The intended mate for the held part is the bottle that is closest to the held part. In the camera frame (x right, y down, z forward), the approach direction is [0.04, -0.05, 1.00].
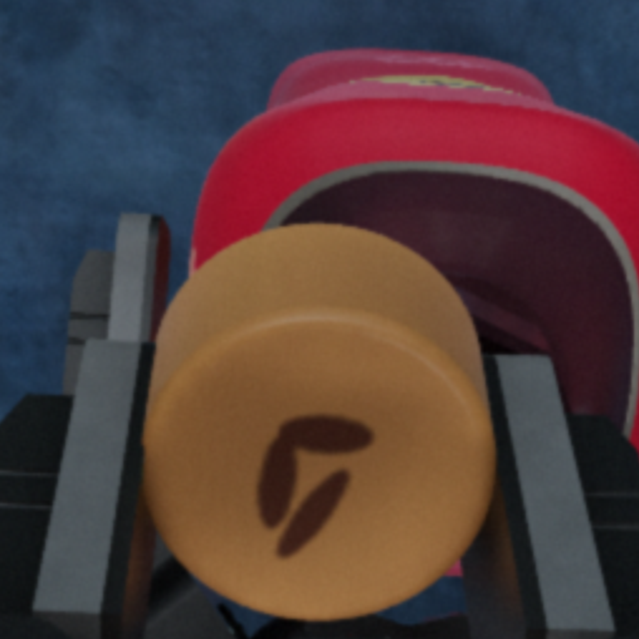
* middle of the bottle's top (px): (454, 436)
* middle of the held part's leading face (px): (316, 372)
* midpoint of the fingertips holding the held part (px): (313, 470)
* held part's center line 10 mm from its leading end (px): (317, 427)
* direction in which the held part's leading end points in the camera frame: [0.01, -0.32, 0.95]
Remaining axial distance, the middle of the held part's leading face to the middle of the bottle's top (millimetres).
Can't tell exactly when looking along the axis: probably 6 to 26 mm. A look from the side would settle it.
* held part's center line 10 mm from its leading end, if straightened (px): (313, 397)
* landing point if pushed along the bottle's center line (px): (319, 349)
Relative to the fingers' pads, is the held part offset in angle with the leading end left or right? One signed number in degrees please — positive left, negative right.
-1
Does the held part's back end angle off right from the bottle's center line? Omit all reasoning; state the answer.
yes
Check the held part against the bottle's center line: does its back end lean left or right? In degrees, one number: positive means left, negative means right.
-2
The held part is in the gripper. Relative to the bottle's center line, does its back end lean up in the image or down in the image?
down
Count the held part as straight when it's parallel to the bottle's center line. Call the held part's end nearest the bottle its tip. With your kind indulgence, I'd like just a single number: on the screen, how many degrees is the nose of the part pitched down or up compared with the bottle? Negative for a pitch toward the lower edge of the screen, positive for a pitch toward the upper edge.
+16°
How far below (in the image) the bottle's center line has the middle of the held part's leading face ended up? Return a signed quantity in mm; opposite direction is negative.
-8.6
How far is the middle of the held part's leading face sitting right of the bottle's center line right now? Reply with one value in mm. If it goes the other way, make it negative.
-13.3
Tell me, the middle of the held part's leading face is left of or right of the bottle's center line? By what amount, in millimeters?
13.3 mm left
